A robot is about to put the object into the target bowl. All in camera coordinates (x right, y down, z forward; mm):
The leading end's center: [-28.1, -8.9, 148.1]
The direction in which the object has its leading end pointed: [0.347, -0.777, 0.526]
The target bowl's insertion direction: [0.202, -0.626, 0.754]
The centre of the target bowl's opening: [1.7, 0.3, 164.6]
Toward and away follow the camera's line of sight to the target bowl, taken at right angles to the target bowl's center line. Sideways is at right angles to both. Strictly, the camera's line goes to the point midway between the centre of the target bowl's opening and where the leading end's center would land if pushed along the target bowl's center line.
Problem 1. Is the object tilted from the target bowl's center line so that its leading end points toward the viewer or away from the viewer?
Toward

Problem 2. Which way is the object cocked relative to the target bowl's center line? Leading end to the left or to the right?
Right

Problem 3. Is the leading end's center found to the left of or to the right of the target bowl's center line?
Left

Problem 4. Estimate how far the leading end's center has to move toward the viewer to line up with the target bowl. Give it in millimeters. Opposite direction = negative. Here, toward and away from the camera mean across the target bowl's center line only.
-6.2
